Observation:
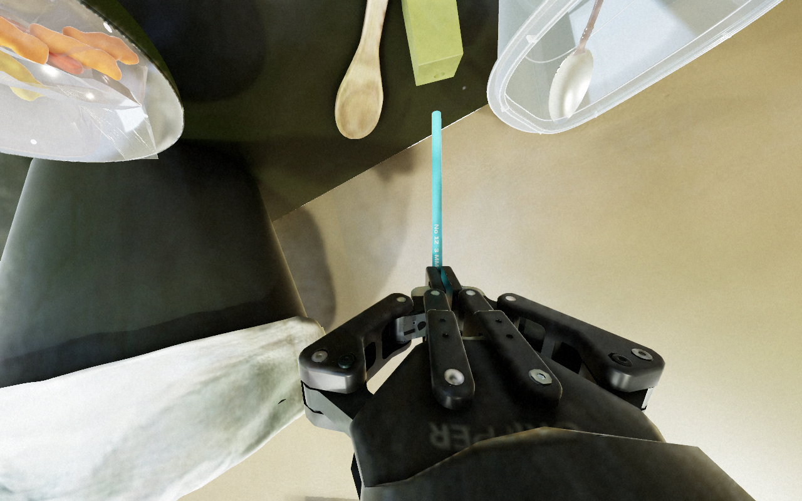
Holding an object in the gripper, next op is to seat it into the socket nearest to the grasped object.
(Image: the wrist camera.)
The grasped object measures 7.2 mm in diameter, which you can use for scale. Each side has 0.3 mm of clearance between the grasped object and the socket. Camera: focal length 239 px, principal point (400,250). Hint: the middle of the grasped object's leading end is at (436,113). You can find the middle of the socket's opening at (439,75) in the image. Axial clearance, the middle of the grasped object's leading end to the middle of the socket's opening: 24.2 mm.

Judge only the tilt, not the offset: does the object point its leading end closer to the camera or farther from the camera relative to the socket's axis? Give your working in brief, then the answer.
If it were straight, the object would be seen about 75° from end-on
It's seen about 54° from end-on
Its tail end leans 75 - 54 = 21° closer to the camera, so its leading end points farther from the camera
So: Farther
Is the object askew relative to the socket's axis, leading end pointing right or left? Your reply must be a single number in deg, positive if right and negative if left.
+8
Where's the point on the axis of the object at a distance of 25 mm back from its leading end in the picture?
(436,143)
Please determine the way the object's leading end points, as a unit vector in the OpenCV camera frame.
[0.01, -0.99, 0.11]
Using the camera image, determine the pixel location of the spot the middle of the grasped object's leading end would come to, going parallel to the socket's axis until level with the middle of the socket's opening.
(430,78)
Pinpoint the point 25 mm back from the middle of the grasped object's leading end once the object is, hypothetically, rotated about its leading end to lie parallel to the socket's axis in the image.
(442,147)
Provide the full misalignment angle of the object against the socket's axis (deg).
23
